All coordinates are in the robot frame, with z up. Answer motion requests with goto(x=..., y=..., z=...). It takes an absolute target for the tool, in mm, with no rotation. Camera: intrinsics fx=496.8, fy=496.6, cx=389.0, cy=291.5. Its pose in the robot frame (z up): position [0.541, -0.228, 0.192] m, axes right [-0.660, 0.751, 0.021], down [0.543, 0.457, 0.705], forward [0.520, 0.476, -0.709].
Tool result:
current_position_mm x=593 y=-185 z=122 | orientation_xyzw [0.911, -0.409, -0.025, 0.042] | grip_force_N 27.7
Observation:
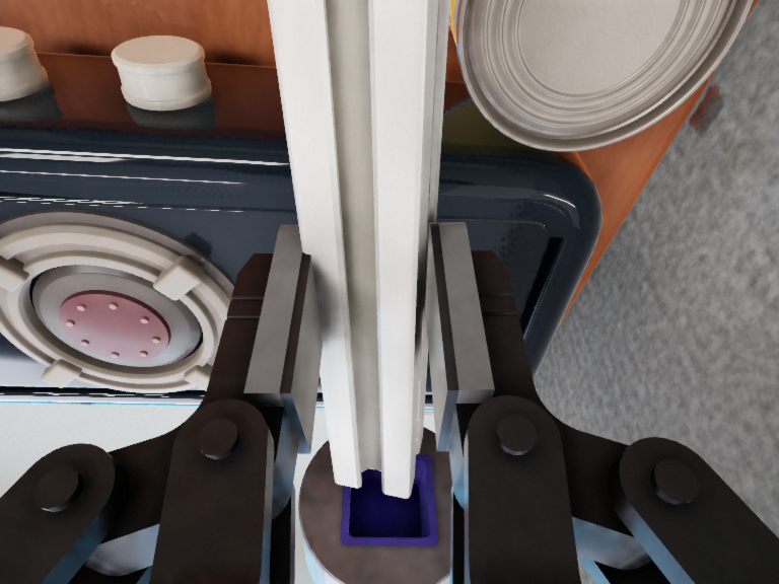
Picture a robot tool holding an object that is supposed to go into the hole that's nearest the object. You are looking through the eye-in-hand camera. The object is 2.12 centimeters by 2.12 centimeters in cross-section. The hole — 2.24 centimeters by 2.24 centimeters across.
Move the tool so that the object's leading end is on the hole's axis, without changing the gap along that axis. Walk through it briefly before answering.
Now at x=593 y=-185 z=122
Move by x=-2 y=2 z=7
x: 593 - 2 = 591
y: -185 + 2 = -183
z: 122 + 7 = 129
Final answer: goto(x=591, y=-183, z=129)
